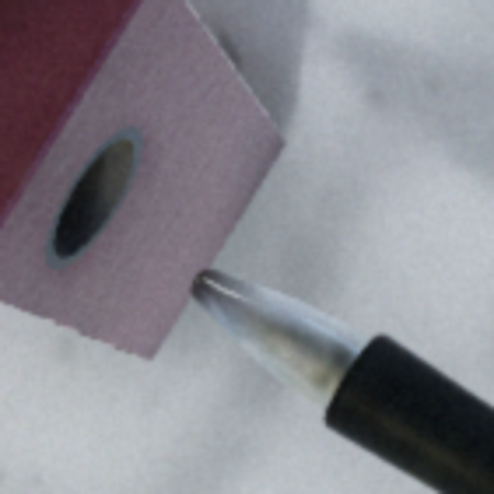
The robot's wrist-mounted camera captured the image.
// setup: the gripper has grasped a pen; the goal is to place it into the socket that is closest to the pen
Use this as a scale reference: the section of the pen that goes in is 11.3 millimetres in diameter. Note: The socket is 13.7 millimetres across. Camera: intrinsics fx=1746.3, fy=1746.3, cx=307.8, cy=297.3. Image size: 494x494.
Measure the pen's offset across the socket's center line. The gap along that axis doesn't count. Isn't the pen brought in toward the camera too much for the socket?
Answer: No
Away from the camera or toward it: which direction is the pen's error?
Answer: Away from the camera.
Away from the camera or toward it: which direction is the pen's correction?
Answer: Toward the camera.
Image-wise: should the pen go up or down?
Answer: Up
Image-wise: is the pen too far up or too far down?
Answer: Too far down
